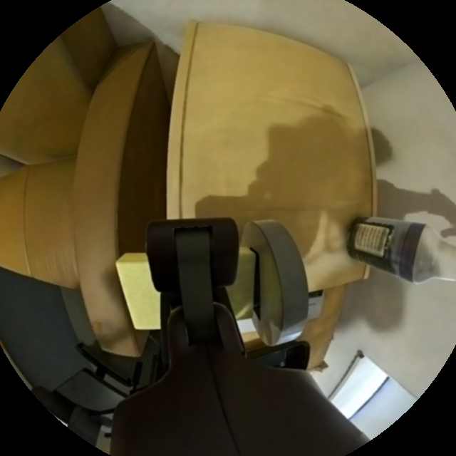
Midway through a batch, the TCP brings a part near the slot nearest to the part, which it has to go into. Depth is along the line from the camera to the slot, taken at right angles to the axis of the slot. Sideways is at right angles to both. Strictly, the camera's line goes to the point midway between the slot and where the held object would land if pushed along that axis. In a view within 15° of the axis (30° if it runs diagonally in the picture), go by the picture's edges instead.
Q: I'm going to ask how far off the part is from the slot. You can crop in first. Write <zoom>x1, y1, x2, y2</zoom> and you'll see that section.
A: <zoom>100, 150, 310, 360</zoom>
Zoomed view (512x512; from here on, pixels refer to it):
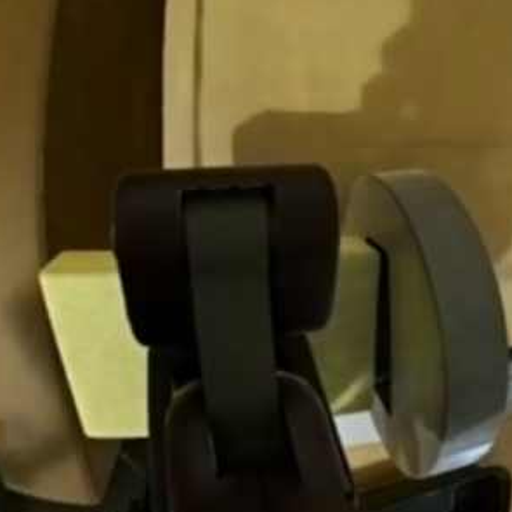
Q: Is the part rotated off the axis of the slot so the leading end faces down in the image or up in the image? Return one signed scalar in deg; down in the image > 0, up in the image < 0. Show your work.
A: Leading end at (368, 325)
50 mm back along its center line: (237, 342)
If it were straight, that would be at (237, 344)
The difference has a component of 2.1 px up in the image
At about 2.7 px/mm, that's 2.1 / 2.7 = 0.8 mm
Its rear end leans asin(0.8 / 50) = 1° that way, so its leading end points down in the image
=> 1
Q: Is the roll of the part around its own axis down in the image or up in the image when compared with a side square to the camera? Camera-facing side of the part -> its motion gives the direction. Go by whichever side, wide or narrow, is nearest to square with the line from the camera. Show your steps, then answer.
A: Across its leading end, its midline runs from (365, 395) to (370, 243)
Square to the camera, that would run from (380, 408) to (355, 242)
So it's rolled about 29° down in the image
=> down
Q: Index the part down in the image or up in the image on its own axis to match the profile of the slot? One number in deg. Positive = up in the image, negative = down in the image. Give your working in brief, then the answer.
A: Across its leading end, its midline runs from (365, 395) to (370, 243)
Matched to the slot, that would run from (365, 396) to (370, 242)
So it's rolled about 1° down in the image
=> 1
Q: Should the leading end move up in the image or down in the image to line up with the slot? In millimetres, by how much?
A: down, 2.1 mm
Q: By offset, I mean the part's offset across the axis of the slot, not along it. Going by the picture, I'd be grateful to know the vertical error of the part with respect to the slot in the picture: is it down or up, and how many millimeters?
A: Up, 2.1 mm
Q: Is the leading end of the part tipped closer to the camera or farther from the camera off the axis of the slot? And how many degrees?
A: farther, 7 degrees
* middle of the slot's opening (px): (379, 329)
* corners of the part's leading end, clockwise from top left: (359, 235), (383, 252), (375, 410), (355, 381)
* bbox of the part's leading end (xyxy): [355, 235, 383, 410]
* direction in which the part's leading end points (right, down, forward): [0.97, -0.05, 0.25]
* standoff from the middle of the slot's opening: 4.8 mm
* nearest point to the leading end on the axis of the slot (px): (367, 331)
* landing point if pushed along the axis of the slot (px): (380, 323)
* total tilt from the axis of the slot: 7 degrees
